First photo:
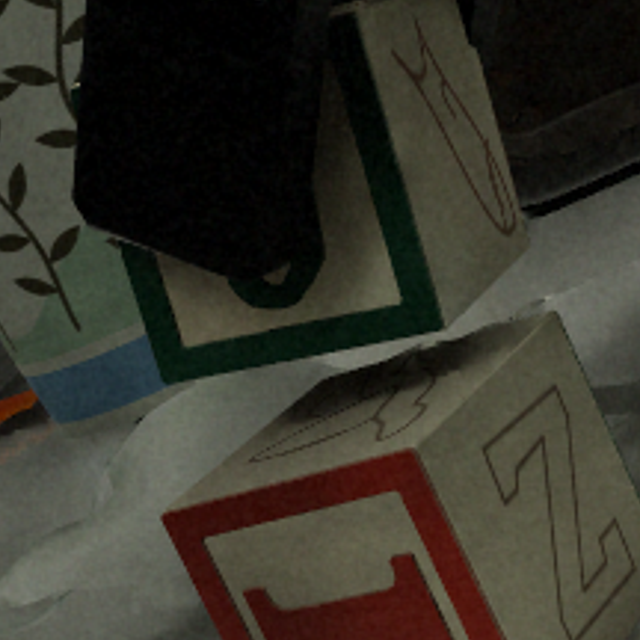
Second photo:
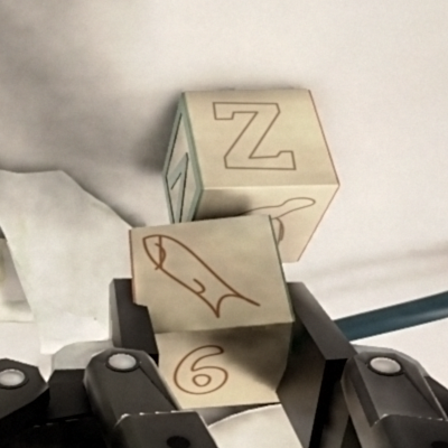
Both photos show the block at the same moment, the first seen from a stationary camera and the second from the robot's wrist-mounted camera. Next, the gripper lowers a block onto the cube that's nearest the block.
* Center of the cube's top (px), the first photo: x=362, y=407
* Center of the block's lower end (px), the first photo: x=357, y=314
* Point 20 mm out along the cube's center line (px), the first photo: x=270, y=214
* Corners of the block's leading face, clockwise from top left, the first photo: x=162, y=388, x=284, y=299, x=532, y=247, x=446, y=332
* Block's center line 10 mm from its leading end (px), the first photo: x=329, y=219
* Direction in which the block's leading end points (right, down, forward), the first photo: [0.26, 0.94, 0.20]
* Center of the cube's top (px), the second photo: x=253, y=229
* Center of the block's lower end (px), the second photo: x=198, y=265
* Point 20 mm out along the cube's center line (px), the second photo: x=270, y=303
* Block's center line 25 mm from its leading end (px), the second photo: x=211, y=353
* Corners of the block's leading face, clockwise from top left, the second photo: x=128, y=227, x=270, y=212, x=262, y=299, x=137, y=310
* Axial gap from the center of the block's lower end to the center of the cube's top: 0.006 m
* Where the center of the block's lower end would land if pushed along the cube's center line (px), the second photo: x=195, y=244
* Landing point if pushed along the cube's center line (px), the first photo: x=381, y=366
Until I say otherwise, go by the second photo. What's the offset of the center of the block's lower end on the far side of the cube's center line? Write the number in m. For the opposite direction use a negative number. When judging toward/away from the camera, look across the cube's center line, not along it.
0.001
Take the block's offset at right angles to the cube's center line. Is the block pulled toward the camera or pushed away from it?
pushed
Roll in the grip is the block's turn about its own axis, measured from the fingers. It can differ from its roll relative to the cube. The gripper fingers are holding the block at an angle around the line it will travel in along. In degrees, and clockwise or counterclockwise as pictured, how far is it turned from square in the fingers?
9.9 degrees, counterclockwise
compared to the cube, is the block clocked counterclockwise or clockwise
counterclockwise
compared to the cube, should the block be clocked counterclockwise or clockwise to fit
clockwise
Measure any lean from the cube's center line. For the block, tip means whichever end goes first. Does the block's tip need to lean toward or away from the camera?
It needs to lean toward the camera.
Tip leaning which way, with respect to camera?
Away from the camera.
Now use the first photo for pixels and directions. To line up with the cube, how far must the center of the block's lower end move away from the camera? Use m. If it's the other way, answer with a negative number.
-0.013
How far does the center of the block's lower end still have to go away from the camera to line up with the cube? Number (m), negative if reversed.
-0.013
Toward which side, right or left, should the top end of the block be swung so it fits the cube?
left
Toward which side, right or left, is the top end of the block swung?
right
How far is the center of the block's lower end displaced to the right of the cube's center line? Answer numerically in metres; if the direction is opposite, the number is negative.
0.003
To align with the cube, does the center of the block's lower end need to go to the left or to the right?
Left
